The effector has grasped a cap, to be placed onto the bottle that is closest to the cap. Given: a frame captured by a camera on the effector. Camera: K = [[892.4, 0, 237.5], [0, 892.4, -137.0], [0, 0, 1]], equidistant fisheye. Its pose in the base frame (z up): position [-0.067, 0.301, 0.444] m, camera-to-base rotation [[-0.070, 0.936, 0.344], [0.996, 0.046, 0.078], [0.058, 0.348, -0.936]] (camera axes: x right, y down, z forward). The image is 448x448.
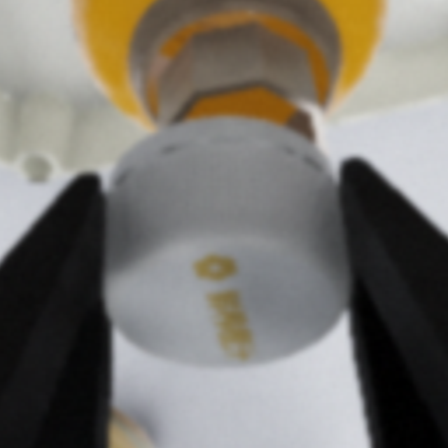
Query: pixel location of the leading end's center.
(222, 196)
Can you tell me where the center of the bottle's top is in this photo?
(244, 150)
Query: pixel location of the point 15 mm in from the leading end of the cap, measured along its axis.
(227, 285)
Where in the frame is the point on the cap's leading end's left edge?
(107, 202)
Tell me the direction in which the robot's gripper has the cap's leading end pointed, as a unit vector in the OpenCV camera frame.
[-0.05, -0.46, 0.88]
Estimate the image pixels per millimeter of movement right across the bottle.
6.8
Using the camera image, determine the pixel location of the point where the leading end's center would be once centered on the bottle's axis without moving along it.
(250, 204)
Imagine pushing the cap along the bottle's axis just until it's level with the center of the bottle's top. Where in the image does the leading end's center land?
(218, 142)
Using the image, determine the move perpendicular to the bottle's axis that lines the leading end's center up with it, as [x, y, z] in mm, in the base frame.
[1.4, 3.9, 0.0]
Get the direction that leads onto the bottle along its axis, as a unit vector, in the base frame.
[0.00, 0.00, -1.00]
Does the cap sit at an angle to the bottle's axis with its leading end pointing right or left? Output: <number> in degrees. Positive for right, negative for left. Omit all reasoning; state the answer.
1
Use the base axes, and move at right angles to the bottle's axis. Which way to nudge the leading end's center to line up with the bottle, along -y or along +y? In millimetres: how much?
+y, 3.9 mm
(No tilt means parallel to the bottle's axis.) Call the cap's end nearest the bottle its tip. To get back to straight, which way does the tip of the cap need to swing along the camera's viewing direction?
Away from the camera
